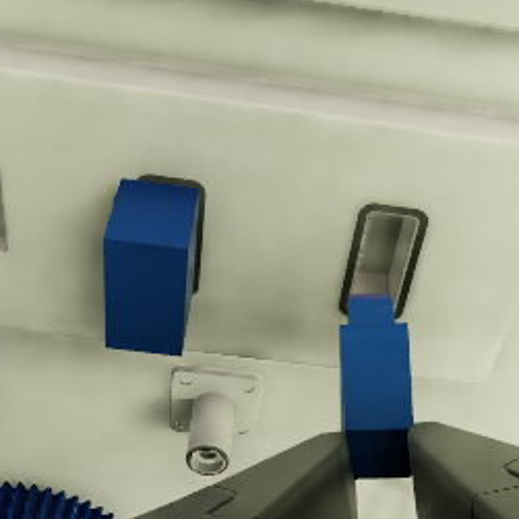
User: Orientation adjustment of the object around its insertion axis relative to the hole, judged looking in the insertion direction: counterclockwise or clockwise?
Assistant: clockwise
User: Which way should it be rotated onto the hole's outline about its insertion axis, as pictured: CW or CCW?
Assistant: CW
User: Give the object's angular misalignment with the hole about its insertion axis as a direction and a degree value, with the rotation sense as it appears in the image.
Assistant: anticlockwise 10 deg
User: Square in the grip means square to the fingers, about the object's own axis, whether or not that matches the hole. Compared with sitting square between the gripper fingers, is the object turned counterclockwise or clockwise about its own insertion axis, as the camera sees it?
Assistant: Clockwise
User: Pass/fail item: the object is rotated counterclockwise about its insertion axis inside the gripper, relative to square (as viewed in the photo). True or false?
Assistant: False
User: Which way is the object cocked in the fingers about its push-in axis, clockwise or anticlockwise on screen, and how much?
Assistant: clockwise, 7°
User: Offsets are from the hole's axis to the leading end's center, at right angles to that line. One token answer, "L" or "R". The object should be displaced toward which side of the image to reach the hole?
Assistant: R
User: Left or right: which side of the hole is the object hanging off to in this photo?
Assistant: left
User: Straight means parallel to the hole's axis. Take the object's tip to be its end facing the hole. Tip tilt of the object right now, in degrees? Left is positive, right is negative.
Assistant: +2°
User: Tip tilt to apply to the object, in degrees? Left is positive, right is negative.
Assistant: -2°
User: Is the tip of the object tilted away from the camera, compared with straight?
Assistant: Yes
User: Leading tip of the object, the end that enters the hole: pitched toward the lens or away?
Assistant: Away
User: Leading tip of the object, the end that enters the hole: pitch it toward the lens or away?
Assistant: Toward the lens
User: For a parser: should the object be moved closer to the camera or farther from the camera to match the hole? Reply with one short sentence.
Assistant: It should be moved closer to the camera.
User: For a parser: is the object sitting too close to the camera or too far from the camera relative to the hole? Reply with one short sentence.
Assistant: It is too far from the camera.
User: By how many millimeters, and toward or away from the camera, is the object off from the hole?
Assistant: 4.0 mm away from the camera.
